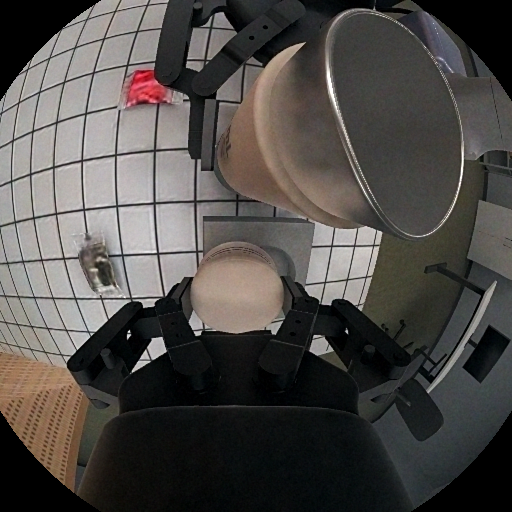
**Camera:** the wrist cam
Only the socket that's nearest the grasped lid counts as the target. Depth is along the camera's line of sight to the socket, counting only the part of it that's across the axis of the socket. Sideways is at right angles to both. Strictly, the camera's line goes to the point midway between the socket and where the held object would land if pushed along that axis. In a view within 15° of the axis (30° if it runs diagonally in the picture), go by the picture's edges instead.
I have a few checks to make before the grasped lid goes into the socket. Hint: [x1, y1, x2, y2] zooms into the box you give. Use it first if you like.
[100, 140, 350, 390]
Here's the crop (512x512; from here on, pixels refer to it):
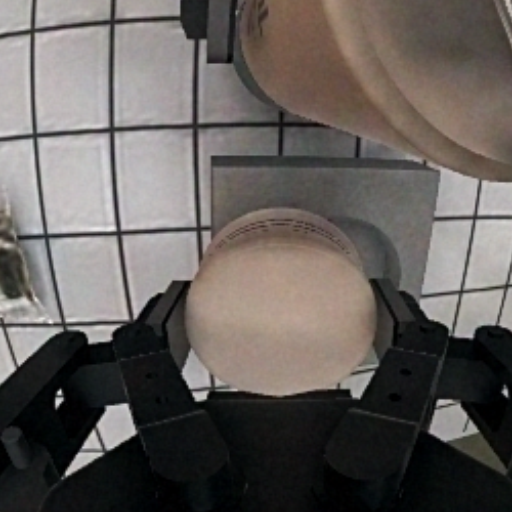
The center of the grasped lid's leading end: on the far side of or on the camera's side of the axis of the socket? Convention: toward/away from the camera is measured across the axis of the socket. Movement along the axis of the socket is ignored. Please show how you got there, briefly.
Leading end at (280, 287), socket at (334, 287)
Gap along the axis ≈ 18.0 mm
Pushed straight in, it lands at (272, 268)
Its miss has a component of 46.7 px towards the camera
Scale that way ≈ 1.98 px/mm
Offset = 46.7 / 1.98 = 23.6 mm
So: Camera's side
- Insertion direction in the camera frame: [-0.27, -0.34, 0.90]
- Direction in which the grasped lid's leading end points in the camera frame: [-0.08, -0.36, 0.93]
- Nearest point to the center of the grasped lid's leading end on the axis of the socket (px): (347, 306)
